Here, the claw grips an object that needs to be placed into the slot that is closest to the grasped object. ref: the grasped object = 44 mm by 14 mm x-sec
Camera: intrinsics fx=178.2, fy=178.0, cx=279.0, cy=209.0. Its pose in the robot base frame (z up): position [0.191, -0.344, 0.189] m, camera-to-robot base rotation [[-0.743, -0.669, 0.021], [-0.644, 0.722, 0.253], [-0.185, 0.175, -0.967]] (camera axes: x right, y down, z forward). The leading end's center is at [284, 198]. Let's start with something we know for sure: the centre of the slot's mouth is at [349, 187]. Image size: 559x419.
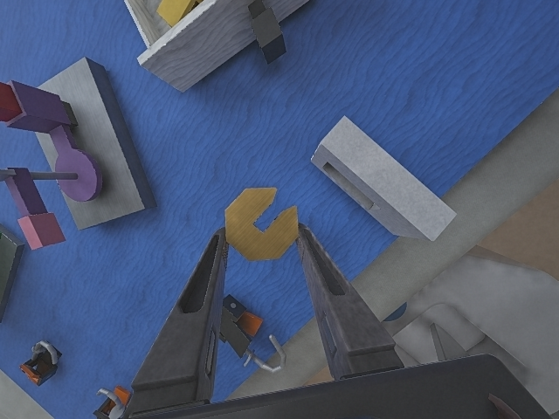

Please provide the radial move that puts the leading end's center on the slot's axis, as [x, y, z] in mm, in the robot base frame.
[-27.2, 0.4, -1.3]
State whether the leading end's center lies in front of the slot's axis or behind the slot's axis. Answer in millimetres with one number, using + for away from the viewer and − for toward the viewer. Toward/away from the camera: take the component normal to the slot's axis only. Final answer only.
-3.4
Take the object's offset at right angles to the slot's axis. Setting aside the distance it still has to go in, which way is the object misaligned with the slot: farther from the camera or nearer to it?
Nearer
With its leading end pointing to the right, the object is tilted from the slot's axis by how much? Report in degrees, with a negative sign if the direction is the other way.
-1
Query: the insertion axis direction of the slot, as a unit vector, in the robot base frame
[0.00, -0.96, -0.28]
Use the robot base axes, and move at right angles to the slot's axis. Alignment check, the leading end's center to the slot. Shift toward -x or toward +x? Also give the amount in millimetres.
-x, 27.2 mm
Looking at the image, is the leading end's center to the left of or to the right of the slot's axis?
Left
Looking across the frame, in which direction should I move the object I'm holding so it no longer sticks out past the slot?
To the right.
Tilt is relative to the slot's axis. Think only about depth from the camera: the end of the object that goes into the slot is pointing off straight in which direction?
Away from the camera
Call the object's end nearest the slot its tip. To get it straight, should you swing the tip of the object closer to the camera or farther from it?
closer
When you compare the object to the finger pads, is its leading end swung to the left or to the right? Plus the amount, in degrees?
Right, 45°
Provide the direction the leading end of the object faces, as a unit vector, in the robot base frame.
[0.01, -0.92, -0.38]
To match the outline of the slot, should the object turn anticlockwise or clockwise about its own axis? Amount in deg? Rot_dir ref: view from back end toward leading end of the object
Anticlockwise, 3°
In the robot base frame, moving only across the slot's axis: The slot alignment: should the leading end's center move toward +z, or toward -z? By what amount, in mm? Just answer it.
-z, 1.3 mm
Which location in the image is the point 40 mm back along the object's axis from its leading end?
[243, 244]
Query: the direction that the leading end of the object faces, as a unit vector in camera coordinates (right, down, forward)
[0.66, -0.74, 0.14]
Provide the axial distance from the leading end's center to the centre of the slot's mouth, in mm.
35.2 mm
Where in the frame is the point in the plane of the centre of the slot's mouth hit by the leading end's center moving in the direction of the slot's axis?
[319, 159]
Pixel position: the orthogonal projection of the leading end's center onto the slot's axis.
[314, 226]
